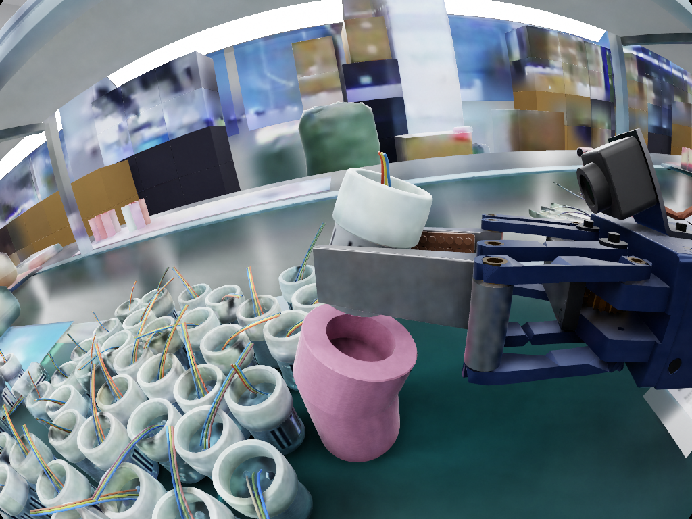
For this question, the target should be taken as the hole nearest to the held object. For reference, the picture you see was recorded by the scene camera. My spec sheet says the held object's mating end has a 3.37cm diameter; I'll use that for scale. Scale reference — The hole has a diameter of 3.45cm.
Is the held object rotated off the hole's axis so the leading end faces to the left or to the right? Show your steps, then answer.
Leading end at (352, 294)
50 mm back along its center line: (389, 187)
If it were straight, that would be at (385, 185)
The difference has a component of 3.7 px to the right
At about 2.58 px/mm, that's 3.7 / 2.58 = 1.4 mm
Its rear end leans asin(1.4 / 50) = 2° that way, so its leading end points to the left
Answer: Left
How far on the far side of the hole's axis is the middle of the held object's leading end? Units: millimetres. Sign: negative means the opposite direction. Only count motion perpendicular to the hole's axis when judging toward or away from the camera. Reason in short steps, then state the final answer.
Leading end at (352, 294), hole at (361, 335)
Gap along the axis ≈ 19.7 mm
Pushed straight in, it lands at (342, 327)
Its miss has a component of 1.4 px further from the camera
Scale that way ≈ 1.24 px/mm
Offset = 1.4 / 1.24 = 1.1 mm
Answer: 1.1
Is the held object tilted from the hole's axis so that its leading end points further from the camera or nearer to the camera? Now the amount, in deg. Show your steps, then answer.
If it were straight, the held object would be seen about 60° from end-on
It's seen about 59° from end-on
Its rear end leans 60 - 59 = 1° nearer to the camera, so its leading end points further from the camera
Answer: 1° further
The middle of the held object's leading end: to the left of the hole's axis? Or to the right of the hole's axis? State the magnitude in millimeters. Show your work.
Leading end at (352, 294), hole at (361, 335)
Gap along the axis ≈ 19.7 mm
Pushed straight in, it lands at (342, 327)
Its miss has a component of 20.8 px to the left
Scale that way ≈ 2.09 px/mm
Offset = 20.8 / 2.09 = 10.0 mm
Answer: 10.0 mm left
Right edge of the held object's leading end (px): (388, 306)
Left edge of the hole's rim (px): (327, 324)
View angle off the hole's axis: 53°
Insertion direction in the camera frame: [-0.25, 0.88, 0.40]
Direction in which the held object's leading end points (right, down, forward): [-0.27, 0.87, 0.42]
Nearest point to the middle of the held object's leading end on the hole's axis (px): (373, 302)
